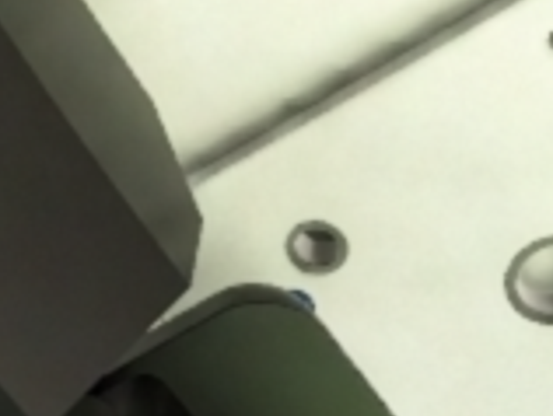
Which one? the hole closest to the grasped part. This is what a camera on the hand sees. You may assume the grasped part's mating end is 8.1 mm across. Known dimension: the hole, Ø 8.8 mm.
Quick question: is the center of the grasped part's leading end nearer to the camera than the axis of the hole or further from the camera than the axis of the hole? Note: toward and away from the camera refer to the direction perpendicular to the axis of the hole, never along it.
Further
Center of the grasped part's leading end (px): (293,306)
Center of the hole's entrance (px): (316,248)
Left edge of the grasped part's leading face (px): (272,301)
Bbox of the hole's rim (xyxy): [294, 228, 338, 266]
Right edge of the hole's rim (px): (338,252)
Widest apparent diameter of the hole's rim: 45 px
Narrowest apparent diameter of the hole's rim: 37 px
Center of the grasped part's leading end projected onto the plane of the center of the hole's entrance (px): (303,264)
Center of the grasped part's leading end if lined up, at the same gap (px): (307,289)
